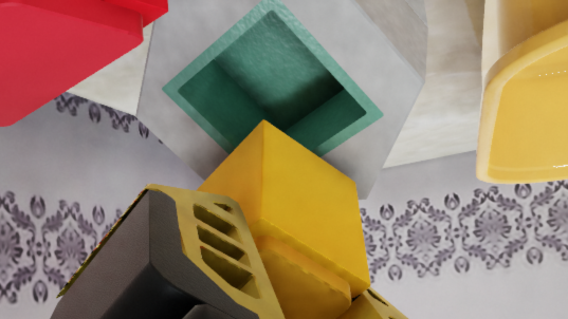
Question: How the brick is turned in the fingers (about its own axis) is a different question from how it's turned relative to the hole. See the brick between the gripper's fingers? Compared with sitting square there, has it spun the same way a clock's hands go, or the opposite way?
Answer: It has spun the same way as a clock's hands, by 2°.

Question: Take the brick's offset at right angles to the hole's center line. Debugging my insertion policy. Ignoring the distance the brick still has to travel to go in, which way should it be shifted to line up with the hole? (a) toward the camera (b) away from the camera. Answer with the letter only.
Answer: a

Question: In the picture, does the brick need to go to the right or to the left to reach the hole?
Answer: It needs to go to the left.

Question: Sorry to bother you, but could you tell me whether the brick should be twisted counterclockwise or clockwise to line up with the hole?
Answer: Clockwise

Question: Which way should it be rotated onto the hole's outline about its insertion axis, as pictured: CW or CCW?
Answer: CW

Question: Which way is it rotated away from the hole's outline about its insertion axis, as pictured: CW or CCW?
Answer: CCW

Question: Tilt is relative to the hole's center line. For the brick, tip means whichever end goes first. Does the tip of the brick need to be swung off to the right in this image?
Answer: Yes.
